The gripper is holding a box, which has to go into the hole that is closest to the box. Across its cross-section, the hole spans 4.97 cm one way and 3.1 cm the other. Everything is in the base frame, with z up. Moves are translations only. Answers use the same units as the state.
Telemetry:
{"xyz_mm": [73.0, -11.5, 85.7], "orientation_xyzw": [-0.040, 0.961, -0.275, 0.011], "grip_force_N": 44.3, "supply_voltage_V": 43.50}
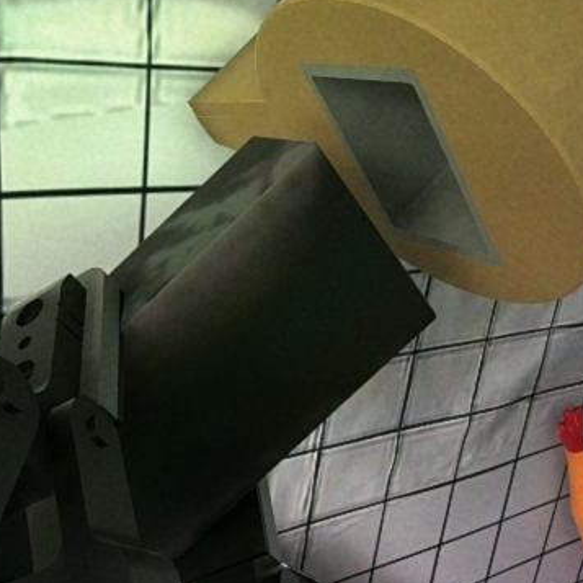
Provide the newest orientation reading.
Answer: [-0.040, 0.961, -0.275, 0.011]
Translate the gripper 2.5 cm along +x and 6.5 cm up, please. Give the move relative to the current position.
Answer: [25.0, 0.0, 65.0]
